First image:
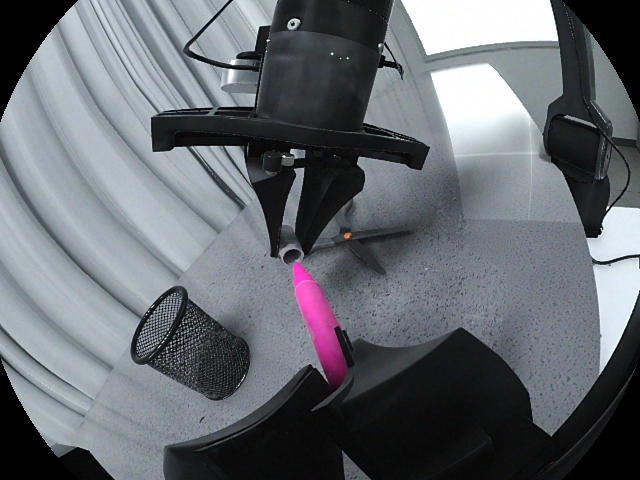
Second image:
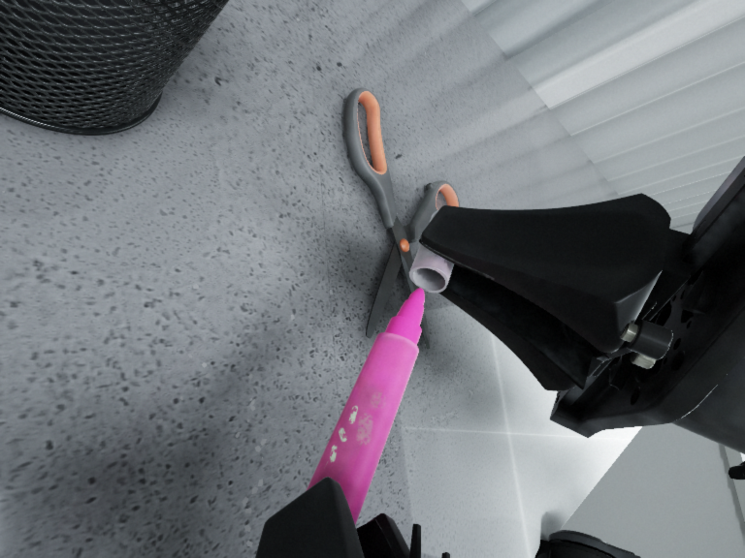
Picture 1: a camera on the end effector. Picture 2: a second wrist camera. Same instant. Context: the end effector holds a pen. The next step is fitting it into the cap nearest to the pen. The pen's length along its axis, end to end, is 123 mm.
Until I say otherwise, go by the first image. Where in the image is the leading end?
[295, 263]
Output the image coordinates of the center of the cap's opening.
[292, 257]
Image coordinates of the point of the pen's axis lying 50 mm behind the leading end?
[321, 323]
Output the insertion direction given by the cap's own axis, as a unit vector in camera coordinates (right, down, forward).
[-0.31, -0.49, 0.82]
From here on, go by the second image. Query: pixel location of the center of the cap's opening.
[428, 279]
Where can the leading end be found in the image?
[421, 288]
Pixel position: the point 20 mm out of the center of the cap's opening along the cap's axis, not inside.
[413, 322]
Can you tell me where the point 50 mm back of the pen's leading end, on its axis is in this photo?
[369, 414]
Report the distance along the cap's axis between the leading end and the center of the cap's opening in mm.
4.0 mm
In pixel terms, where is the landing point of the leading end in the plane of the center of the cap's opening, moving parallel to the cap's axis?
[424, 280]
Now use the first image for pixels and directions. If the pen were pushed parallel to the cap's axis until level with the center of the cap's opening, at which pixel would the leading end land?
[294, 259]
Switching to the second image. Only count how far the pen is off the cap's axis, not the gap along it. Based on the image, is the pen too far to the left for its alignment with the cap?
Yes
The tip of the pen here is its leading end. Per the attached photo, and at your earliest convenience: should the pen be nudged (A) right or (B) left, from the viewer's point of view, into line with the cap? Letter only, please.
A
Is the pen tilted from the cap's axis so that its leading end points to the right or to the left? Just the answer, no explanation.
Right
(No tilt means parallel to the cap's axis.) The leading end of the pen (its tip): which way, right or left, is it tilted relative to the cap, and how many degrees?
Right, 2°
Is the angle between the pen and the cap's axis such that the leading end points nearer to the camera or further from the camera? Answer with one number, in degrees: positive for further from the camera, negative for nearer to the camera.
-1
